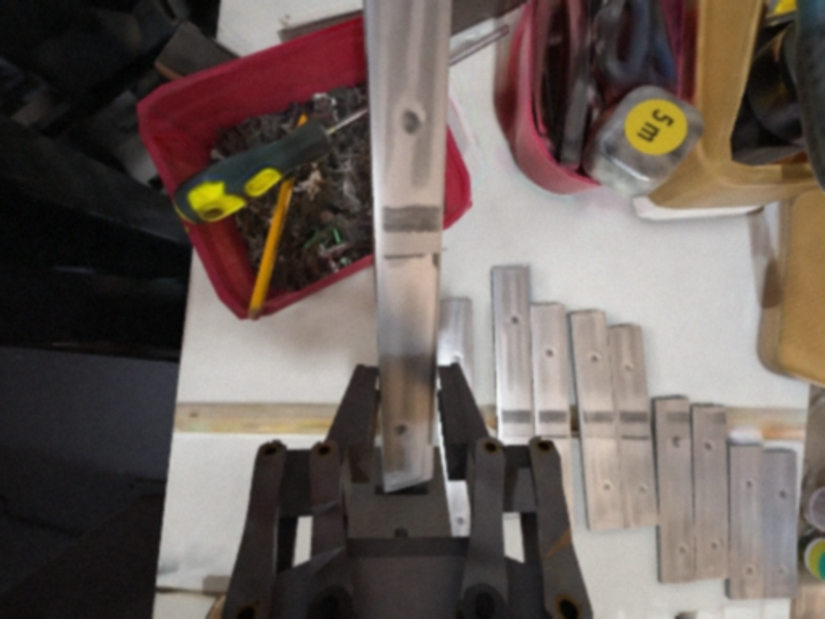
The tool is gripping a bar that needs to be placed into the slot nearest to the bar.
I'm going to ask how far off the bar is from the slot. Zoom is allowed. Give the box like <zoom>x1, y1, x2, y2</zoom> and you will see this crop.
<zoom>230, 310, 490, 570</zoom>
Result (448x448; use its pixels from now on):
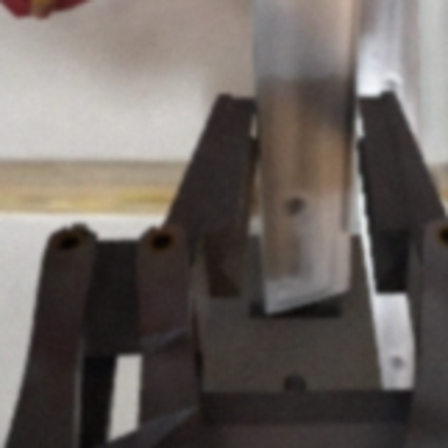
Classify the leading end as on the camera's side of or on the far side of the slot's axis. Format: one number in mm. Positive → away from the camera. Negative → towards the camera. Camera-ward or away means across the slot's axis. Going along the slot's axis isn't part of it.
-2.0
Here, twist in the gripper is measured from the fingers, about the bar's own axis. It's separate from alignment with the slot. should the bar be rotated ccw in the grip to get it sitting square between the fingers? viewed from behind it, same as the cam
no
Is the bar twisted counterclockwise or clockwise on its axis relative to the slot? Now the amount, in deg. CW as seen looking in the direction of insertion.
17.3 degrees counterclockwise
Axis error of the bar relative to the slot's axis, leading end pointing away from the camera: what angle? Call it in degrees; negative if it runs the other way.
-1.5
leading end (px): x=307, y=297
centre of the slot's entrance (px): x=294, y=309
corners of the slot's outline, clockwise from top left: x=249, y=299, x=340, y=299, x=341, y=318, x=247, y=319
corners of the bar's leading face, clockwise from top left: x=263, y=303, x=344, y=279, x=349, y=290, x=266, y=315
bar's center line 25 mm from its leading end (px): x=307, y=247
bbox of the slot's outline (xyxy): [247, 299, 341, 319]
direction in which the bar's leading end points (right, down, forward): [-0.01, 0.93, 0.38]
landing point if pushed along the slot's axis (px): x=306, y=314
